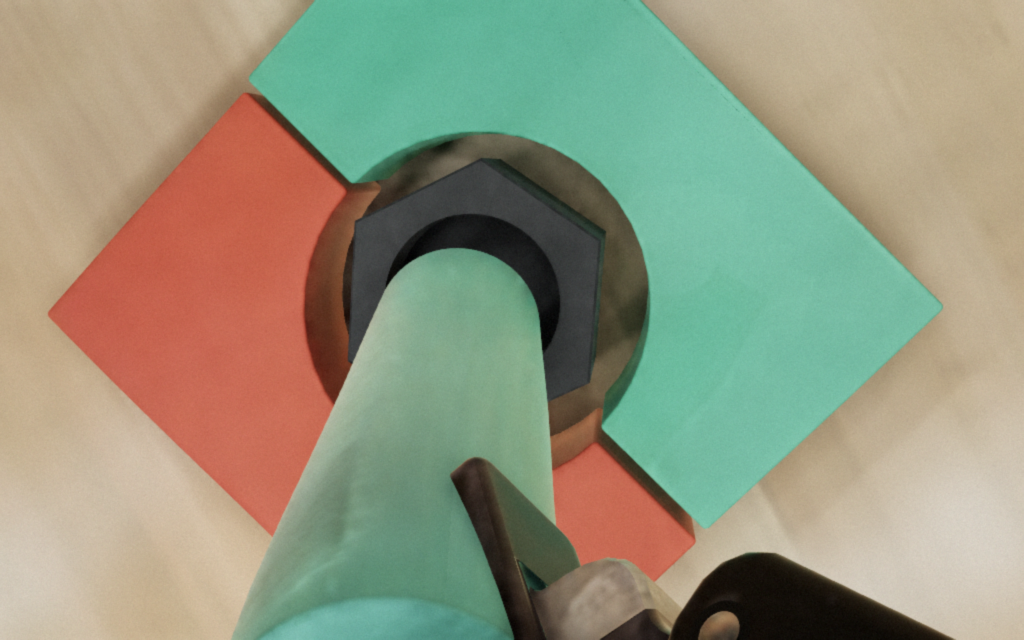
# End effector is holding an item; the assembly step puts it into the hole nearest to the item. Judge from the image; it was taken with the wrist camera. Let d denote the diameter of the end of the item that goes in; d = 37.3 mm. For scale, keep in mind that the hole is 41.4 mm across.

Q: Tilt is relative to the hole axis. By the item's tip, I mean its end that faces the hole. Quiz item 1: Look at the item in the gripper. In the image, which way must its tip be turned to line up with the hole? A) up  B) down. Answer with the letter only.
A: B
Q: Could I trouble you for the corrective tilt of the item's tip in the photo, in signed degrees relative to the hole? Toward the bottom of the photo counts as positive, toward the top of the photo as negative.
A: +8.5°
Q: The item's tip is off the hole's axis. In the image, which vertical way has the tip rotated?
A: Up
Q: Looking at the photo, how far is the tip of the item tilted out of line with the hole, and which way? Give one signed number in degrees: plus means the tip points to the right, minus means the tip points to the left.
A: -6.2°
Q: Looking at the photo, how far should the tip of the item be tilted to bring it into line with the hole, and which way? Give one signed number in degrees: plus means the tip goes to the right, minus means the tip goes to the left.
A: 6.2°
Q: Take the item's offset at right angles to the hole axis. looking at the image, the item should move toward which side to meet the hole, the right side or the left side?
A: the right side
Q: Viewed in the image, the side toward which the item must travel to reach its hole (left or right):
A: Right
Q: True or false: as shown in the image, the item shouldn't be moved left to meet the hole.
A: True
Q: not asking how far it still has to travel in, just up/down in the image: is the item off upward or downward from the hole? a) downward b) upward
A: a
